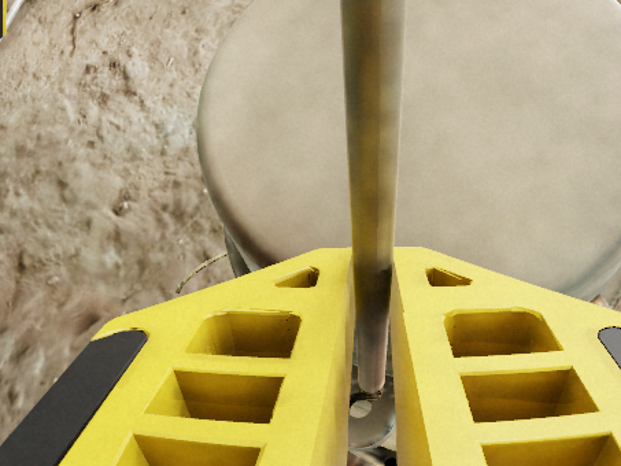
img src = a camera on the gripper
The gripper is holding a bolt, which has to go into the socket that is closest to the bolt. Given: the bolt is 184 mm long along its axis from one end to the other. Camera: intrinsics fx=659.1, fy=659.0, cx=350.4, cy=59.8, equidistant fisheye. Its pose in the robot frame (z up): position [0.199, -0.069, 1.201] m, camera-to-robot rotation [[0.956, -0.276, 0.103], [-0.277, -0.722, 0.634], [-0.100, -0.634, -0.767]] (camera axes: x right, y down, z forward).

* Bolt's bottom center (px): (371, 390)
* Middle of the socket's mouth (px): (358, 405)
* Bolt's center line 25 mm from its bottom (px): (371, 355)
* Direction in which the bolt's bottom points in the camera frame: [0.02, 0.70, 0.72]
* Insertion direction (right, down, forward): [0.10, 0.63, 0.77]
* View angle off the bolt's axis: 16°
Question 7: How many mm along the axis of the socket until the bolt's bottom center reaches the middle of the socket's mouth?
Hard to tell from nearly end-on: roughly 0 to 17 mm. A look from the side would settle it.
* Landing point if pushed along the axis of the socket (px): (373, 396)
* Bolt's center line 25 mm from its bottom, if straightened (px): (361, 365)
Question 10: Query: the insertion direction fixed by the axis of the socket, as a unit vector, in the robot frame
[0.00, 0.00, -1.00]
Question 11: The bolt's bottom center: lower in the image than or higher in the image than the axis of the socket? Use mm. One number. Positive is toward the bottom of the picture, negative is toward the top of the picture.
-2.1
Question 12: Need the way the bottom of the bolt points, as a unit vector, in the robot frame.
[-0.10, -0.06, -0.99]
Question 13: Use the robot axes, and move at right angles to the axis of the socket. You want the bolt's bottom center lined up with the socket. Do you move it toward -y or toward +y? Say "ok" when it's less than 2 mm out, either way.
ok
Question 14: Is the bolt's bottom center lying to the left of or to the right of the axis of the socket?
Right
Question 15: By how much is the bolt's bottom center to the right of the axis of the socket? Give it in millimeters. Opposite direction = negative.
3.4
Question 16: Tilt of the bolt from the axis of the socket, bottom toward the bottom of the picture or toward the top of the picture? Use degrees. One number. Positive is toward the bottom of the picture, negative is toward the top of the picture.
5
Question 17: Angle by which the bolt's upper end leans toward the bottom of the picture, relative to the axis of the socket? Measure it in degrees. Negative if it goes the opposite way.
-5
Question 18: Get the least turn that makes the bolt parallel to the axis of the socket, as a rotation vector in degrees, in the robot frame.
[3, -6, 0]
